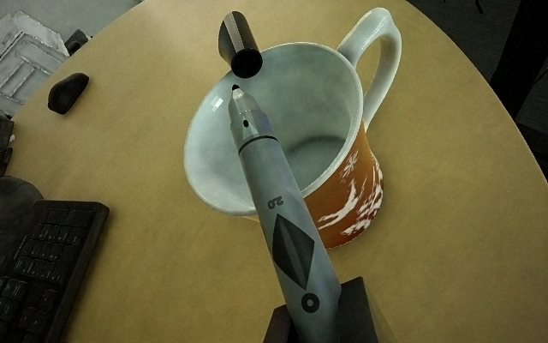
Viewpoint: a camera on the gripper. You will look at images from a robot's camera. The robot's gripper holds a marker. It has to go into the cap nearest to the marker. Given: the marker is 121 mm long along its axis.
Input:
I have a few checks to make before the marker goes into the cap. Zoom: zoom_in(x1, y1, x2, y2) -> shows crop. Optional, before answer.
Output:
zoom_in(170, 10, 290, 130)
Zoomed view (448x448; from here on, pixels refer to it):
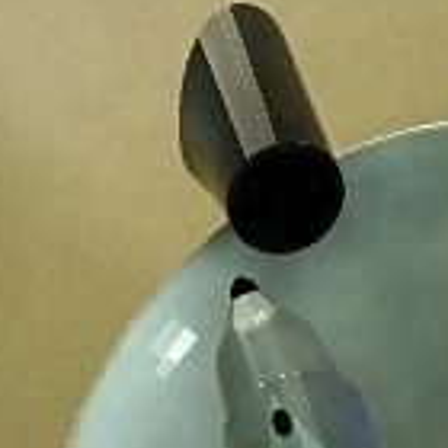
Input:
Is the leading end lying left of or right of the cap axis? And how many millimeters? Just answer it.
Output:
left, 8.8 mm
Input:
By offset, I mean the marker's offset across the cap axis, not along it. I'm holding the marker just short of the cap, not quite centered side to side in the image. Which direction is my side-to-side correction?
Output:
Rightward.
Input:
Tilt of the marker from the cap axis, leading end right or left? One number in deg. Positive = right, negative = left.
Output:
-1
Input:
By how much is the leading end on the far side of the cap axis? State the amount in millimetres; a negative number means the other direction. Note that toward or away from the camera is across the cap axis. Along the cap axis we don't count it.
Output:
-7.6
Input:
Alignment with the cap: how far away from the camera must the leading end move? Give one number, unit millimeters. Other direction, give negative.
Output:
7.6
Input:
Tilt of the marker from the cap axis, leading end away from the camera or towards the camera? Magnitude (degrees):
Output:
towards, 4°
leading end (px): (237, 273)
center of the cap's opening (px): (286, 200)
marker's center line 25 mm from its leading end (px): (298, 433)
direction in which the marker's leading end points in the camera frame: [-0.32, -0.82, 0.48]
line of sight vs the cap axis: 34°
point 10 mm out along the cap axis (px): (305, 245)
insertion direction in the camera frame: [-0.30, -0.79, 0.54]
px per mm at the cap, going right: 7.6
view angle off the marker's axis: 40°
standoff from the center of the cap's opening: 20.3 mm
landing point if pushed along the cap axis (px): (203, 175)
